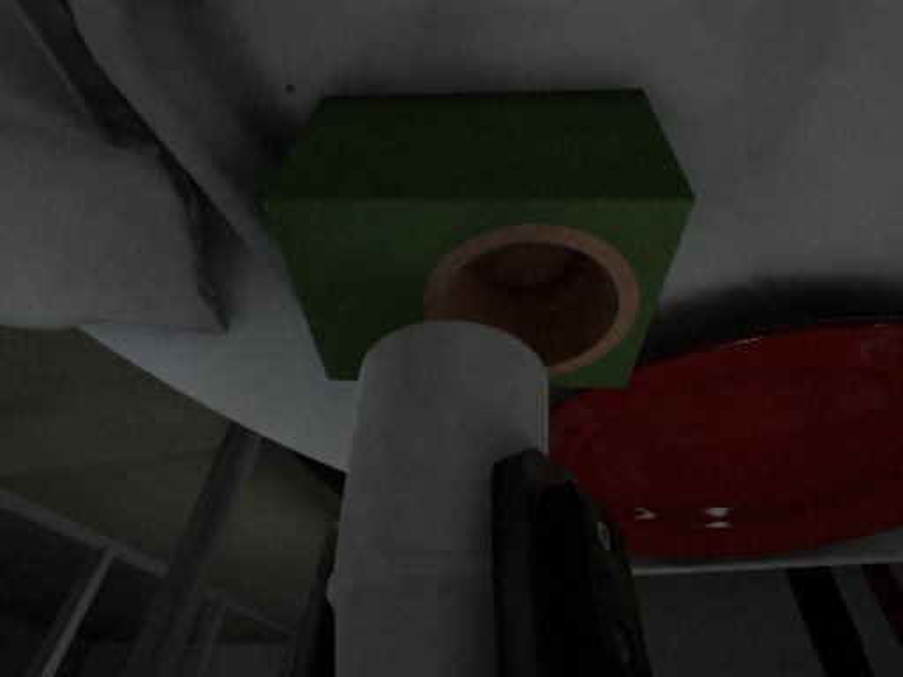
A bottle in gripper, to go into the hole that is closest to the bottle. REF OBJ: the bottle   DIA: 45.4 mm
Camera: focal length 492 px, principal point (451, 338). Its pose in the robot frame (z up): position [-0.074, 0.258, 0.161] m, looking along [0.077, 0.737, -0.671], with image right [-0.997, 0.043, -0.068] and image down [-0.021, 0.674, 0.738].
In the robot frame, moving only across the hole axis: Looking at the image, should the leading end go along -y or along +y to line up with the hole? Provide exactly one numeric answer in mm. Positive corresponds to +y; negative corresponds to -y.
-3.0
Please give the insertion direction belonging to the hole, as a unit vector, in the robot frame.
[0.00, 0.00, -1.00]
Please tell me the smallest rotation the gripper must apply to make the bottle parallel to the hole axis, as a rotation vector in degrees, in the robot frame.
[0, 1, 0]
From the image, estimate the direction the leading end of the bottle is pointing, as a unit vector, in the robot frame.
[0.01, 0.01, -1.00]
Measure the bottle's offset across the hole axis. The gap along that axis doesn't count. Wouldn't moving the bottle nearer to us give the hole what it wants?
Yes
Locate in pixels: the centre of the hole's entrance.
(527, 313)
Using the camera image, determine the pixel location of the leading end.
(453, 384)
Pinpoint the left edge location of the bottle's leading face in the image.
(362, 383)
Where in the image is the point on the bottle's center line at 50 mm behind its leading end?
(438, 611)
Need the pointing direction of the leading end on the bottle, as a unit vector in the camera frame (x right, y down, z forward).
[0.06, -0.73, 0.68]
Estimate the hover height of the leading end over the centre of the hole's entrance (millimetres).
22.3 mm
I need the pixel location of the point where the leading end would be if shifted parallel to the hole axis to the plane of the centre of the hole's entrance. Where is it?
(458, 319)
